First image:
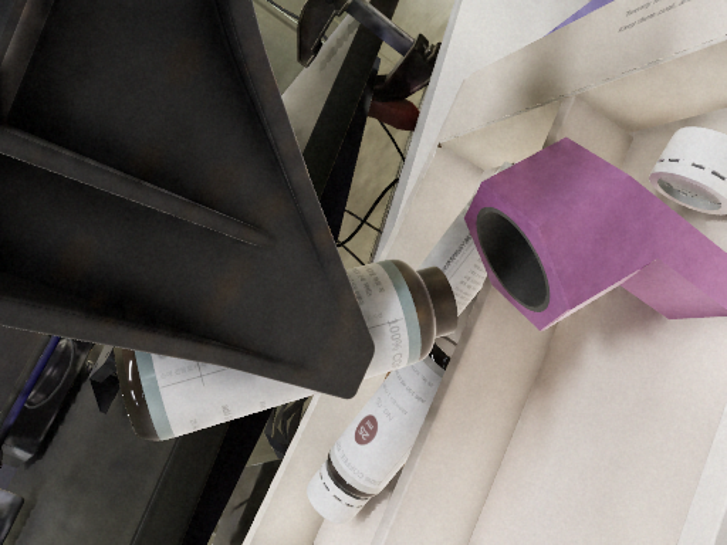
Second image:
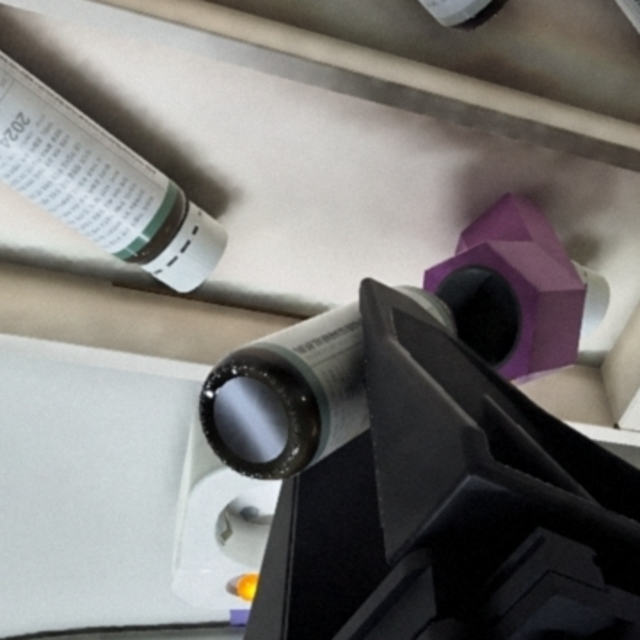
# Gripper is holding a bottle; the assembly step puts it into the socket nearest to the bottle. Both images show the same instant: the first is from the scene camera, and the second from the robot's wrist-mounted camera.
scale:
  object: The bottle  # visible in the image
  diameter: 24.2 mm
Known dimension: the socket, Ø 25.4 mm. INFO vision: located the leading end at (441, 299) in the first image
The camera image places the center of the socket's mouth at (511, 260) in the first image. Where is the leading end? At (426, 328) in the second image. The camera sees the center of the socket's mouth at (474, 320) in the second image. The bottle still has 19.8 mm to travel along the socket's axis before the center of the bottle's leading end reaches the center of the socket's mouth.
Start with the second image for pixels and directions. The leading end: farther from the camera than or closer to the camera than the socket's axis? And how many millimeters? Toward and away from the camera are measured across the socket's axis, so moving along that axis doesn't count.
0.4 mm farther
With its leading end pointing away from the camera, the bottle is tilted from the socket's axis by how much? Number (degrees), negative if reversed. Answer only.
+10
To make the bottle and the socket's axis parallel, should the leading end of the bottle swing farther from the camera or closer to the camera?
closer
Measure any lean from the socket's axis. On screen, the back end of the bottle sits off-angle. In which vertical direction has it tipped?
Down
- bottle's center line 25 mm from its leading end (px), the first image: (338, 328)
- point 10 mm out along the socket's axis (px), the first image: (476, 279)
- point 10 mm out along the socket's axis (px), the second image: (451, 322)
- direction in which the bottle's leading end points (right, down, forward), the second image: [0.42, -0.24, 0.88]
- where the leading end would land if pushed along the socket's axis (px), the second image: (473, 323)
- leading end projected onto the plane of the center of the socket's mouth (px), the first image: (512, 259)
